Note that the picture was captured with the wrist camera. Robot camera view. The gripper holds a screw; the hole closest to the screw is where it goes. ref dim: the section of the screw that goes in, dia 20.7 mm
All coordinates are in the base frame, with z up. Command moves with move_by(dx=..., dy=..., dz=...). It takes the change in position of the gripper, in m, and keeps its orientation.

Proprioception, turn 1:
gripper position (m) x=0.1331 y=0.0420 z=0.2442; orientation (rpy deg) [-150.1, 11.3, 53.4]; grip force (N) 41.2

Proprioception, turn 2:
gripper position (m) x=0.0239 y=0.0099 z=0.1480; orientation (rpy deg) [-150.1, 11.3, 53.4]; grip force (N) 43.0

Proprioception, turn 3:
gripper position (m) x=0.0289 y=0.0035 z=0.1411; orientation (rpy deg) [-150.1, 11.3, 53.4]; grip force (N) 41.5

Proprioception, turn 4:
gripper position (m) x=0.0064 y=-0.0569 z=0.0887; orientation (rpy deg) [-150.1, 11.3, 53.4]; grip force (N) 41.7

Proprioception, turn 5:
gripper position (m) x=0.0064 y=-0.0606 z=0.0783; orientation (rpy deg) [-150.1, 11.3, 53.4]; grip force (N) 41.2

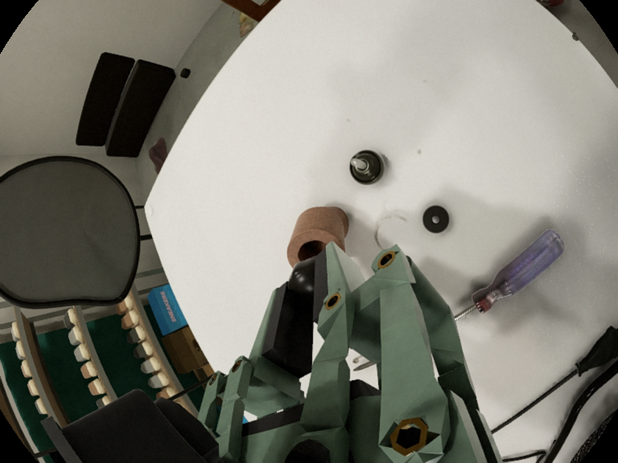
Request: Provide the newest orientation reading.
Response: [-150.1, 11.3, 53.4]

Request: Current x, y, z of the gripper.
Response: x=0.0064 y=-0.0606 z=0.0783

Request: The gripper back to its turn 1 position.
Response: move_by(dx=0.1267, dy=0.1026, dz=0.1659)
